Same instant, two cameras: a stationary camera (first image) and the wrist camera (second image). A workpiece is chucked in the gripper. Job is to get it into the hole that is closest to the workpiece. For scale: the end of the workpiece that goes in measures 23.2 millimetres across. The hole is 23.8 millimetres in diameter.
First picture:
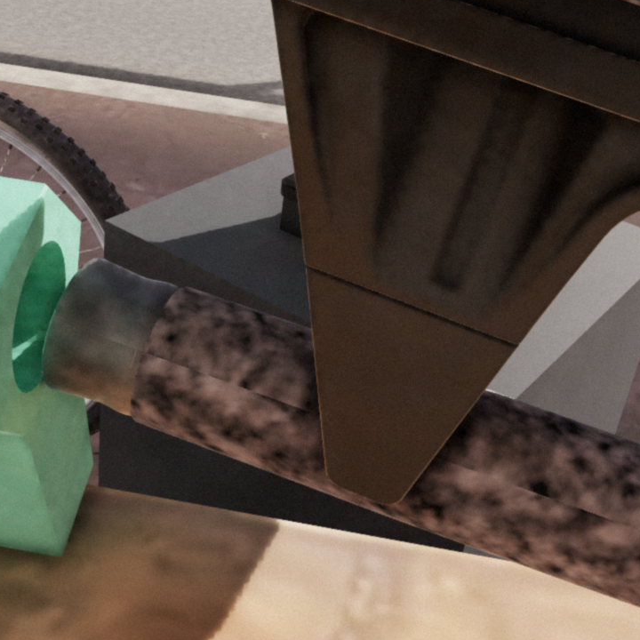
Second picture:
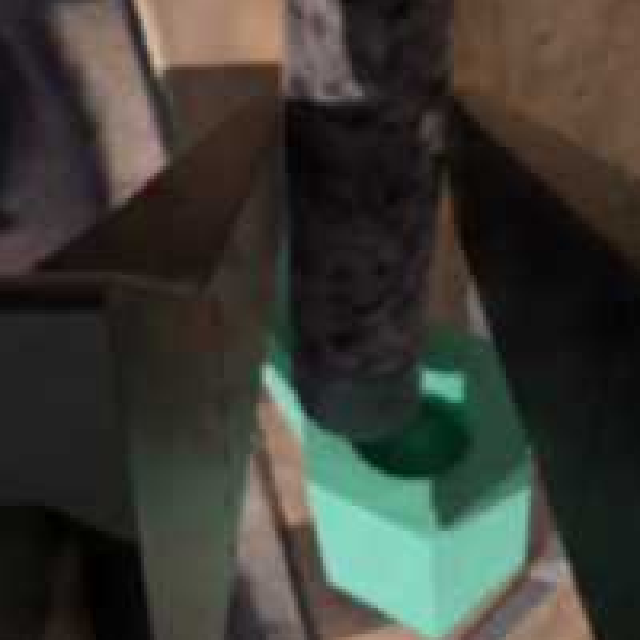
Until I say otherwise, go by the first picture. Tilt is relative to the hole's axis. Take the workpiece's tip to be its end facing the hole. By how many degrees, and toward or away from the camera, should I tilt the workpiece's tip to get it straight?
3 degrees, toward the camera.
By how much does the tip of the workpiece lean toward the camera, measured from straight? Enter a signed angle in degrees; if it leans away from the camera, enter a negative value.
-3°
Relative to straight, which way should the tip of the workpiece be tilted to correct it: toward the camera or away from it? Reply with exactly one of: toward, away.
toward
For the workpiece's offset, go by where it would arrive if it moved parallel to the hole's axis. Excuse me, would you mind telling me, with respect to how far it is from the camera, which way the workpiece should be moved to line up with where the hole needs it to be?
Nearer the camera
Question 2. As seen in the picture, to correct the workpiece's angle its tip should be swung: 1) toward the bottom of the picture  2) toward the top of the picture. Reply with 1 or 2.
1
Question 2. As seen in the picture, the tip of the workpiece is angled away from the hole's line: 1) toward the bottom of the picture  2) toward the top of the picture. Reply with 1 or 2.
2
